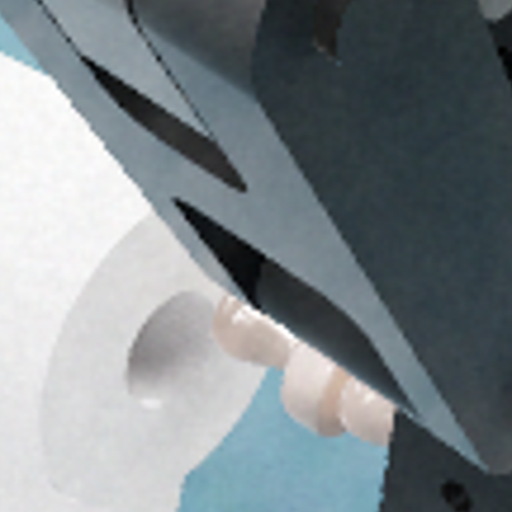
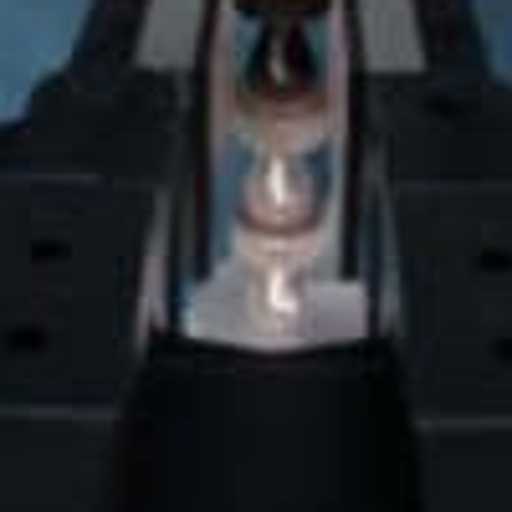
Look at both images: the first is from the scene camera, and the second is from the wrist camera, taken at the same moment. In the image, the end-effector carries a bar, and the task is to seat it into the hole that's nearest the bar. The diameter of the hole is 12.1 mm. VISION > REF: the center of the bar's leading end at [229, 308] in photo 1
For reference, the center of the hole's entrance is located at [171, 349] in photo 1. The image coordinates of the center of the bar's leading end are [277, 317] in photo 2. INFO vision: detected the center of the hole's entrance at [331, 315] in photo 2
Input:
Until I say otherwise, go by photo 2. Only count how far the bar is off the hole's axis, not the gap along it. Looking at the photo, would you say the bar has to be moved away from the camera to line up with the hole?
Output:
Yes
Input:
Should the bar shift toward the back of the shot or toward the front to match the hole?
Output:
Toward the back
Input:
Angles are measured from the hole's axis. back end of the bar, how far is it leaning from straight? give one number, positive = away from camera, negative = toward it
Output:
+3°
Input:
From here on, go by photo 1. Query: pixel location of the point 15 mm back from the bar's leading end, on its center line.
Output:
[349, 383]
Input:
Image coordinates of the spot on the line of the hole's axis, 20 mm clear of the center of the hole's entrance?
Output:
[333, 443]
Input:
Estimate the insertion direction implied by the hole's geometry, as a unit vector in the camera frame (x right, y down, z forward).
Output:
[-0.76, -0.45, 0.47]
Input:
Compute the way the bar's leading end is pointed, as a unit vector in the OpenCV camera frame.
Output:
[-0.76, -0.50, 0.43]
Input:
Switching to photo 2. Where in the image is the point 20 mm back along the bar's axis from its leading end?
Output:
[279, 183]
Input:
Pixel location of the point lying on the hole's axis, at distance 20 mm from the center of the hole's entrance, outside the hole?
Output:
[336, 189]
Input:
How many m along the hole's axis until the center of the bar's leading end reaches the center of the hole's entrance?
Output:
0.001 m
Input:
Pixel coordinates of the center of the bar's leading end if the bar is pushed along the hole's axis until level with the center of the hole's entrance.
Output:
[277, 324]
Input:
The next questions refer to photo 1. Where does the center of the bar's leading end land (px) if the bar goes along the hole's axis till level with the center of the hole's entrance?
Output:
[219, 303]
